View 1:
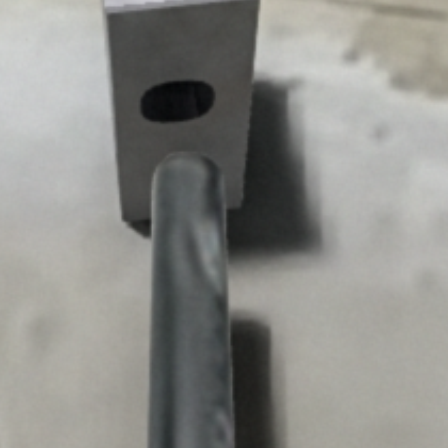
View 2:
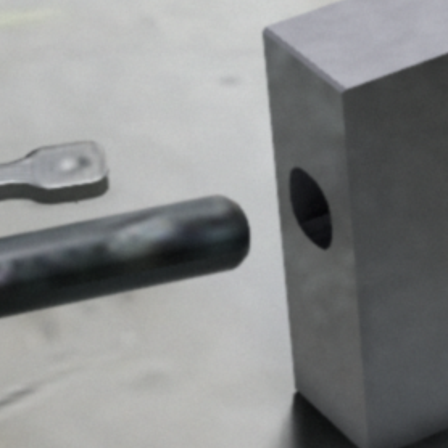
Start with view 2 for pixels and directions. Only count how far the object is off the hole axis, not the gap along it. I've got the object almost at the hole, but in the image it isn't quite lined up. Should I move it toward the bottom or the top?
bottom
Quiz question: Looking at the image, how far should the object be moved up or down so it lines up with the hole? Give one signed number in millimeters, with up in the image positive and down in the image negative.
-0.6 mm
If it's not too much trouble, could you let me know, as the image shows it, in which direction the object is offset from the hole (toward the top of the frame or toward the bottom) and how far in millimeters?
Toward the top of the frame, 0.6 mm
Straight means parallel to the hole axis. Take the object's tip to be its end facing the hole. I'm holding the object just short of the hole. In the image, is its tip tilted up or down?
Down
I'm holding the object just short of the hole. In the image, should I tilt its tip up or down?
Up
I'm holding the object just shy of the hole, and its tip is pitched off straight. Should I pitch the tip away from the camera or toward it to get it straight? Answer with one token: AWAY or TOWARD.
AWAY
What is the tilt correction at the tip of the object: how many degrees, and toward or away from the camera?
3.7° away from the camera
